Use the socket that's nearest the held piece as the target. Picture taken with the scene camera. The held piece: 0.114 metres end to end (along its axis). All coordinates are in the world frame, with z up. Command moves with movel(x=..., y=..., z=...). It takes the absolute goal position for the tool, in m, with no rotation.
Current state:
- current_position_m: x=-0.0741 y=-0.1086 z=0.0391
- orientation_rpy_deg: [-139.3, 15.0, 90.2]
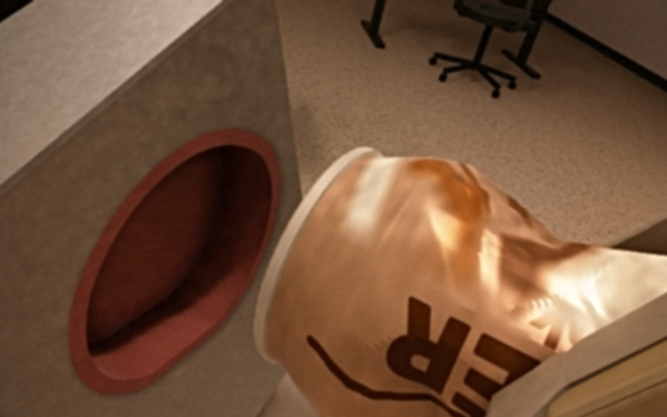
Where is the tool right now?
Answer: x=-0.0741 y=-0.1086 z=0.0391
